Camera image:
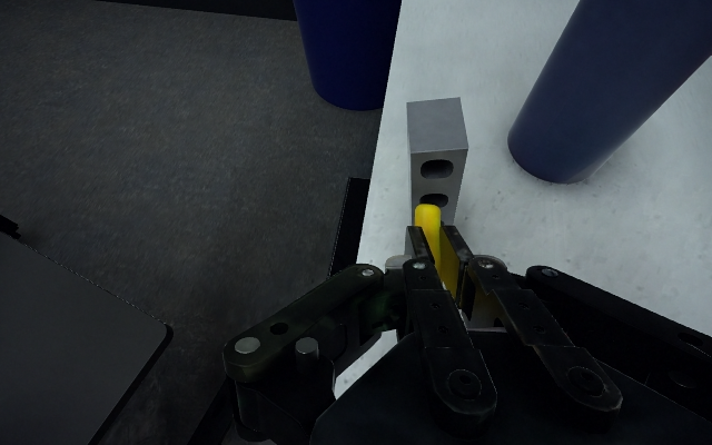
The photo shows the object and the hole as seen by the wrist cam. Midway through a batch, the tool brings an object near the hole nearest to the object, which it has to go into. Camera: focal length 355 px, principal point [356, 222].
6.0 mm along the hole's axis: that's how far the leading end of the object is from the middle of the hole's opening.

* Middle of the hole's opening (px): [433, 201]
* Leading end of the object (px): [427, 206]
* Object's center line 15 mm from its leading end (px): [427, 235]
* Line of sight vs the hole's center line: 58.6°
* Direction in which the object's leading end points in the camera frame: [0.06, -0.96, 0.27]
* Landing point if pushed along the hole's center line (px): [426, 195]
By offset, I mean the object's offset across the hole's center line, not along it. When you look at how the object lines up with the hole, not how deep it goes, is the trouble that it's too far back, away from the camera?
No
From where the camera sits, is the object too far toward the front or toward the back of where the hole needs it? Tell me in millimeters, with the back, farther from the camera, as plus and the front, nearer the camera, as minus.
-6 mm
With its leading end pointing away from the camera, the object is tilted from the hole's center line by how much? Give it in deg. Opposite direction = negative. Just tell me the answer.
-11.9
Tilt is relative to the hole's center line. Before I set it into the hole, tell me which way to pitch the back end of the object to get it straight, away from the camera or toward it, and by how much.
Toward the camera by 11.9°
